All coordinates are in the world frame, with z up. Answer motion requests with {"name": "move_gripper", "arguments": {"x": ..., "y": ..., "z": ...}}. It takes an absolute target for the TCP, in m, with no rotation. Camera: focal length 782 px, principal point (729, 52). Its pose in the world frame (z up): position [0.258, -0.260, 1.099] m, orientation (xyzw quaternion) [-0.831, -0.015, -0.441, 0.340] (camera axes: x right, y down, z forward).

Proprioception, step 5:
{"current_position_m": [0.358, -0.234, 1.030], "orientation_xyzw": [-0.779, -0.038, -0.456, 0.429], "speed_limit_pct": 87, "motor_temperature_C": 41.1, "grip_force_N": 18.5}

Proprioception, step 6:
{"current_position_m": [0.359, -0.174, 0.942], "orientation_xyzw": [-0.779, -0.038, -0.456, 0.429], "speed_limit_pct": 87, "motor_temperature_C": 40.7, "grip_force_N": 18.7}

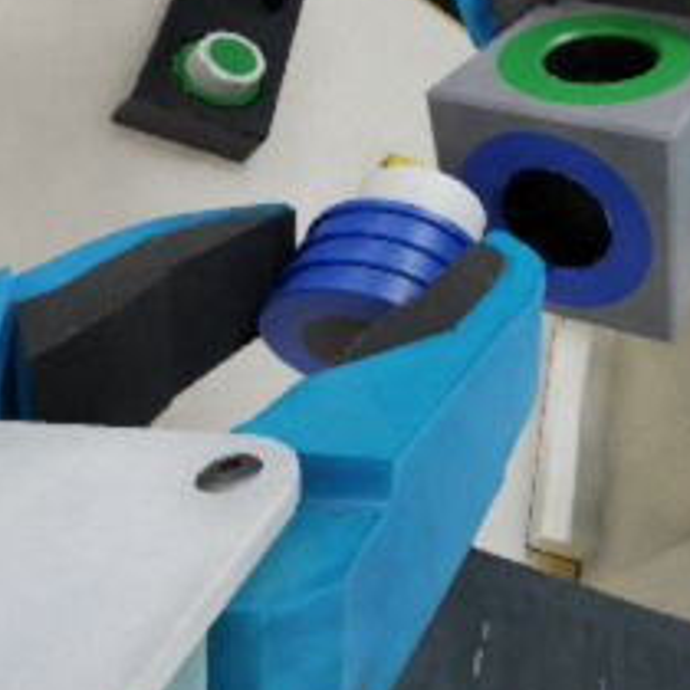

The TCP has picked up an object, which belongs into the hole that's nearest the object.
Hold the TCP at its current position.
{"name": "move_gripper", "arguments": {"x": 0.359, "y": -0.174, "z": 0.942}}

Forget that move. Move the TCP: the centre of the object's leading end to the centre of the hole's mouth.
{"name": "move_gripper", "arguments": {"x": 0.389, "y": -0.180, "z": 0.955}}
